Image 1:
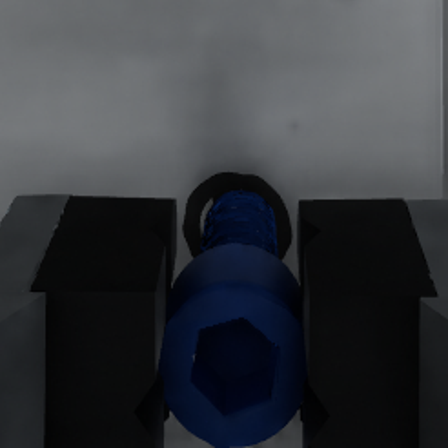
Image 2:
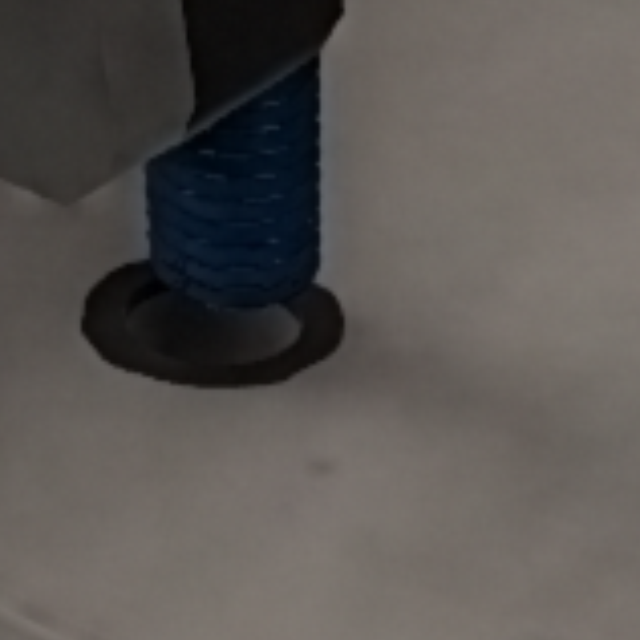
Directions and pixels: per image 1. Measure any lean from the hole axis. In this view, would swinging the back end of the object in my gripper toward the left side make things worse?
No
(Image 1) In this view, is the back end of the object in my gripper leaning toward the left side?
No
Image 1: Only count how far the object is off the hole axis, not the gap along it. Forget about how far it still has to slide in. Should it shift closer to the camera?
No
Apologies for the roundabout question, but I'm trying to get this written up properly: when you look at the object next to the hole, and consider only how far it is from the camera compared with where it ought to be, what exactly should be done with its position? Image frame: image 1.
Move it farther from the camera
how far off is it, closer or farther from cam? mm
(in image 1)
closer, 2.4 mm
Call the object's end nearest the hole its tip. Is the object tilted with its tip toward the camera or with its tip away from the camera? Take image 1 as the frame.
It's tilted 6° with its tip away from the camera.
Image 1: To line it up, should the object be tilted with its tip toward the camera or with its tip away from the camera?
Tilt it 6° with its tip toward the camera.
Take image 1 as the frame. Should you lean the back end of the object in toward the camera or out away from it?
away
